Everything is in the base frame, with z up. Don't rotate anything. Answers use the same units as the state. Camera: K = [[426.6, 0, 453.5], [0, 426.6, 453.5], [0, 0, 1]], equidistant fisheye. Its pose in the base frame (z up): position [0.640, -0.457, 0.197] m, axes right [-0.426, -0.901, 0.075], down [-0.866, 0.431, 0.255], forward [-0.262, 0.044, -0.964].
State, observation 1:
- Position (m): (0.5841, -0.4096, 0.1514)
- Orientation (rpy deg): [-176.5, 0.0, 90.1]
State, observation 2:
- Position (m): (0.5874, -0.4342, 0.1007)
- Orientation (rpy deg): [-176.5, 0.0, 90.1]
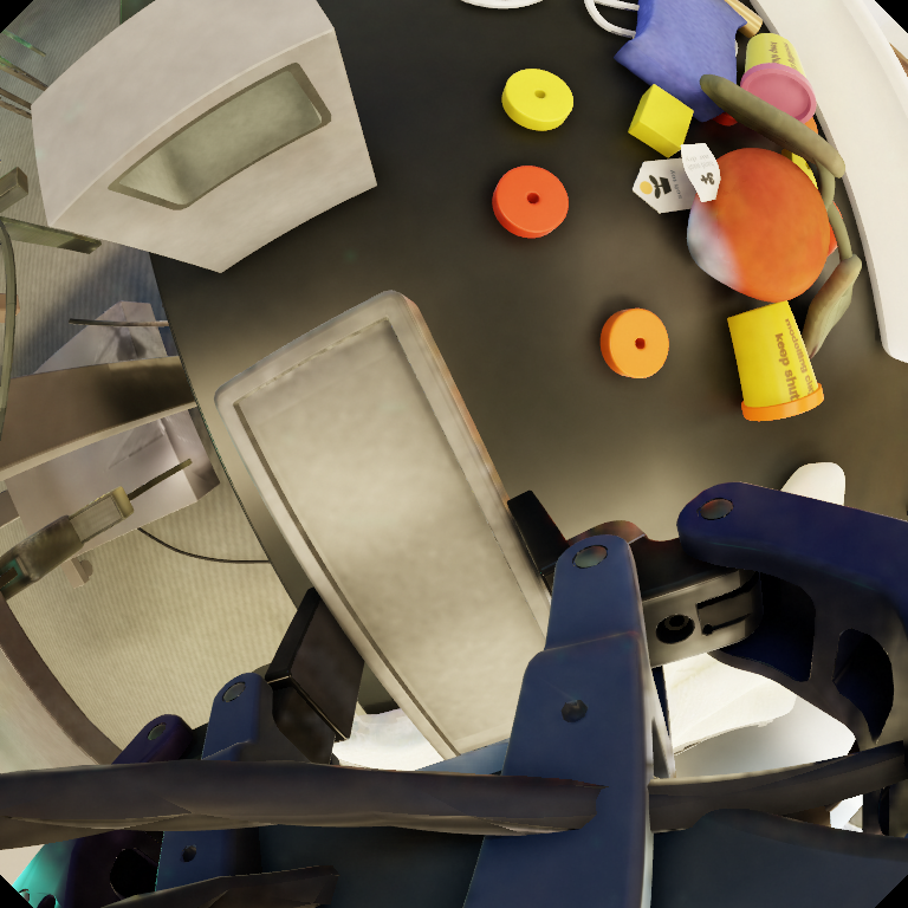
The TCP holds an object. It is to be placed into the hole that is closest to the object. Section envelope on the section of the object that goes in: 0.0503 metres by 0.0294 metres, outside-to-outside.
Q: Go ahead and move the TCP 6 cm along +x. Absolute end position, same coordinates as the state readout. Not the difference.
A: (0.6474, -0.4342, 0.1007)

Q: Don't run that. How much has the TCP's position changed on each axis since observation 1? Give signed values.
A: (0.0033, -0.0246, -0.0507)

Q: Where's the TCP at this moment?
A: (0.5874, -0.4342, 0.1007)

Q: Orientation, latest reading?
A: [-176.5, 0.0, 90.1]
